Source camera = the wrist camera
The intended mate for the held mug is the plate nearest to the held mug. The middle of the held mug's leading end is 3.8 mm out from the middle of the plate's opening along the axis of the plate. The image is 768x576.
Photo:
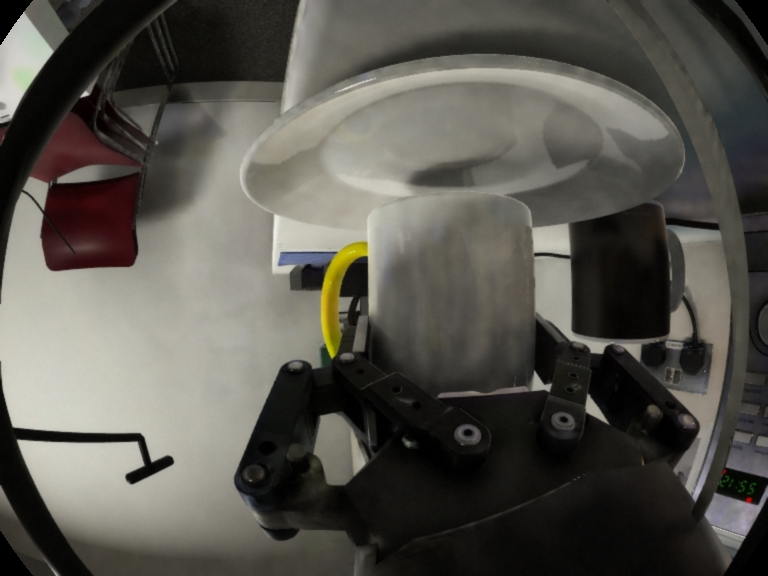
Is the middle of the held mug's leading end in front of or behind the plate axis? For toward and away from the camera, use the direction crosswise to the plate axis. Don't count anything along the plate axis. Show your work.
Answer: Leading end at (449, 215), plate at (465, 199)
Gap along the axis ≈ 3.8 mm
Pushed straight in, it lands at (448, 208)
Its miss has a component of 7.7 px away from the viewer
Scale that way ≈ 0.52 px/mm
Offset = 7.7 / 0.52 = 14.8 mm
So: behind

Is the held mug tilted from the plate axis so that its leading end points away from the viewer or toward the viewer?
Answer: away

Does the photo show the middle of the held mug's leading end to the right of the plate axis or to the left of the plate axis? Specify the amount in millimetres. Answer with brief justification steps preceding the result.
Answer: Leading end at (449, 215), plate at (465, 199)
Gap along the axis ≈ 3.8 mm
Pushed straight in, it lands at (448, 208)
Its miss has a component of 17.3 px to the left
Scale that way ≈ 2.08 px/mm
Offset = 17.3 / 2.08 = 8.3 mm
So: left, 8.3 mm

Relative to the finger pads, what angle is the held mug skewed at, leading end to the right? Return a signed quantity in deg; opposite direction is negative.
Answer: 0
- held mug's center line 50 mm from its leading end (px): (452, 316)
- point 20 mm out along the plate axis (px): (468, 243)
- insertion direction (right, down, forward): [-0.03, -1.00, -0.01]
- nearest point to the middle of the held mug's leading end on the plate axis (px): (466, 207)
